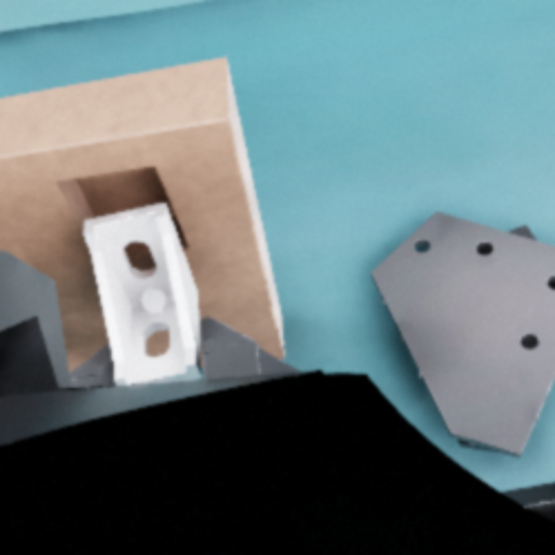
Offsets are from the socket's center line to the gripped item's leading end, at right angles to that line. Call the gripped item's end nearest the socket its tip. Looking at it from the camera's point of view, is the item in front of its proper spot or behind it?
behind

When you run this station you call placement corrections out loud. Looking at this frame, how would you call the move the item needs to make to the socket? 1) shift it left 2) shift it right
1

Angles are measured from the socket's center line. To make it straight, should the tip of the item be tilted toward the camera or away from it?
The tip should be tilted 17.4° toward the camera.

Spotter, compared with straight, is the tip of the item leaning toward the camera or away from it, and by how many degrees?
Away from the camera, 17.4°
